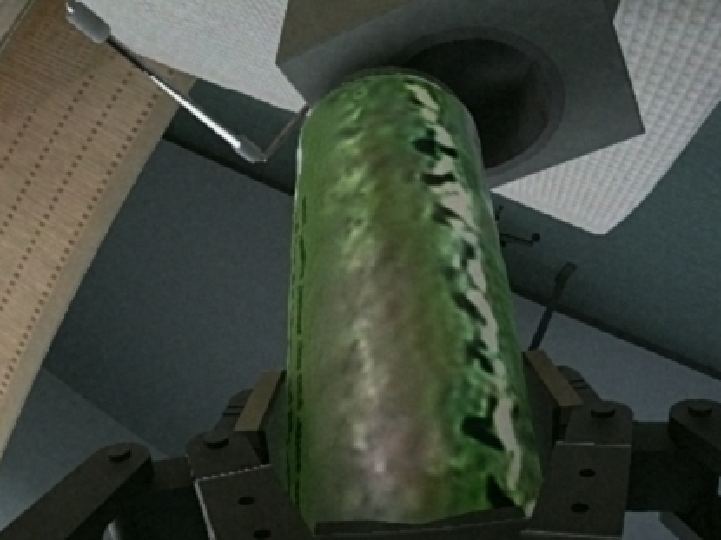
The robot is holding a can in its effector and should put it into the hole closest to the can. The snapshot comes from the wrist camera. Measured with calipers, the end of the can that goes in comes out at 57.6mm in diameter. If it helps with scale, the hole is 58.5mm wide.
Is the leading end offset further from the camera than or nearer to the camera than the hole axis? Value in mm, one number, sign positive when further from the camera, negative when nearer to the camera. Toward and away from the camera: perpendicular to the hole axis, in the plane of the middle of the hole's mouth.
0.9

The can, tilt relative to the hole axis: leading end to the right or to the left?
Left

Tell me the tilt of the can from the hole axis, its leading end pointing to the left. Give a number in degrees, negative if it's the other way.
2

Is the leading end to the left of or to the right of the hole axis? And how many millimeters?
Left, 26.8 mm

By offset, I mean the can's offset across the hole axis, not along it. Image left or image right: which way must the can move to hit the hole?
Image right

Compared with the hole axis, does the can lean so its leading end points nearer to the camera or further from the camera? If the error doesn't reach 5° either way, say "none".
none
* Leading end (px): (386, 129)
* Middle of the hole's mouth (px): (466, 112)
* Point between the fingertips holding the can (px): (405, 401)
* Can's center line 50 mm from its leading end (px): (395, 252)
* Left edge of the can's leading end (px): (309, 139)
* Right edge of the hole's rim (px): (552, 104)
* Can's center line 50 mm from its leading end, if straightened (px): (390, 250)
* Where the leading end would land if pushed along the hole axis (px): (386, 122)
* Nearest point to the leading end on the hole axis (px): (467, 119)
